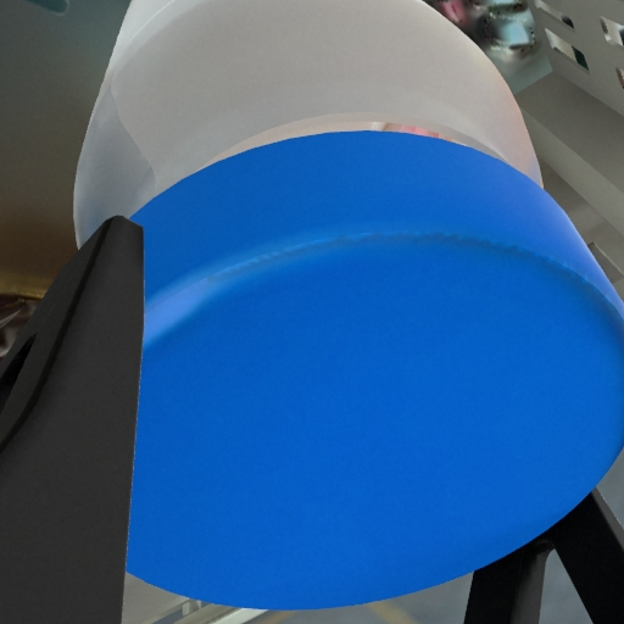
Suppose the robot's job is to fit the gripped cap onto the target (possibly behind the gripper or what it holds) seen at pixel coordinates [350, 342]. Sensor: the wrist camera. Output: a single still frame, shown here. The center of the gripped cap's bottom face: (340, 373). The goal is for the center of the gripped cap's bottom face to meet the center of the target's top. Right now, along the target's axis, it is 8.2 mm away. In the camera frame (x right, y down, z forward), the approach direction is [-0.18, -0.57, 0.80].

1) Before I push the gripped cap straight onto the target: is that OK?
No. Swing the gripped cap's back end 3 degrees right and 10 degrees to the near side, pivoting on its leading end. Move the gripped cap 3 mm right and 1 mm to the far side. Then slide it straight on.
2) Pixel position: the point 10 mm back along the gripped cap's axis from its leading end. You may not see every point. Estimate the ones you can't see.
(351, 423)
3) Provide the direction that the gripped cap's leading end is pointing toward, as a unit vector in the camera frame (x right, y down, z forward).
[-0.17, -0.71, 0.68]
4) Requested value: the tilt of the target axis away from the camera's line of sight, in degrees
35
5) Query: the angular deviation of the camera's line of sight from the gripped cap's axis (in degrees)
47
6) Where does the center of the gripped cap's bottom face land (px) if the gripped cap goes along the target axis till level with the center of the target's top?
(331, 343)
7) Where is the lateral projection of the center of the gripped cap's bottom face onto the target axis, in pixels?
(359, 371)
